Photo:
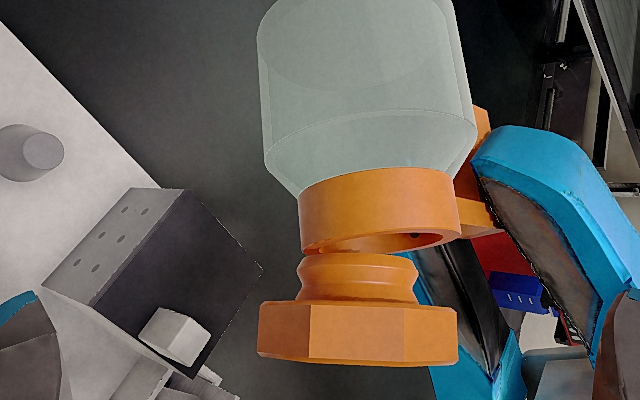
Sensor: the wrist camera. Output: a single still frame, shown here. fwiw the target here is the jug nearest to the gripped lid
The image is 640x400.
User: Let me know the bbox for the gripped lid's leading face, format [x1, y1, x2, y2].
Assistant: [299, 252, 415, 268]
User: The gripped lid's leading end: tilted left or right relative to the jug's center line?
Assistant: right
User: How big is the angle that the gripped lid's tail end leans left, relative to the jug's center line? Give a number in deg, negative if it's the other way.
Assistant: +7
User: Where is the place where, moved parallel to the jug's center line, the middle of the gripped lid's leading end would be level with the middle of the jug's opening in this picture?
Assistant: (355, 247)
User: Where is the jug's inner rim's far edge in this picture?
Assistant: (379, 253)
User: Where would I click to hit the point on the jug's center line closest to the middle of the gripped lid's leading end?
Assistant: (382, 259)
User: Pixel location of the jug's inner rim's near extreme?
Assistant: (380, 234)
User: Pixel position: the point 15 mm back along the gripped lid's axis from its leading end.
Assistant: (356, 323)
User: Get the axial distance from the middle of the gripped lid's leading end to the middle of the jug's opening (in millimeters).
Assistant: 3.6
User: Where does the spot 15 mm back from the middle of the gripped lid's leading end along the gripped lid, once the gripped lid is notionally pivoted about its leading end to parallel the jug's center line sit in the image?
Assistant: (363, 323)
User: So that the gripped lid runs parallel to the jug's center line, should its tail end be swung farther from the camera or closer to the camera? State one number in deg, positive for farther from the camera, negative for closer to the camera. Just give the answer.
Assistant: +2
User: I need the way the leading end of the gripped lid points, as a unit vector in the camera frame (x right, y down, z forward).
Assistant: [0.04, -0.96, 0.27]
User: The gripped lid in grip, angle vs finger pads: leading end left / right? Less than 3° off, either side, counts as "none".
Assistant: none
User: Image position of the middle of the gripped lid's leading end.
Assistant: (356, 261)
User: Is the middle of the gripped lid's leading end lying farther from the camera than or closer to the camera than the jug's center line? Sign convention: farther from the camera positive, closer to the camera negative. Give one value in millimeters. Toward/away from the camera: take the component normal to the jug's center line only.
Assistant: -1.1
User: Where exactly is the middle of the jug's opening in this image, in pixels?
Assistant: (380, 245)
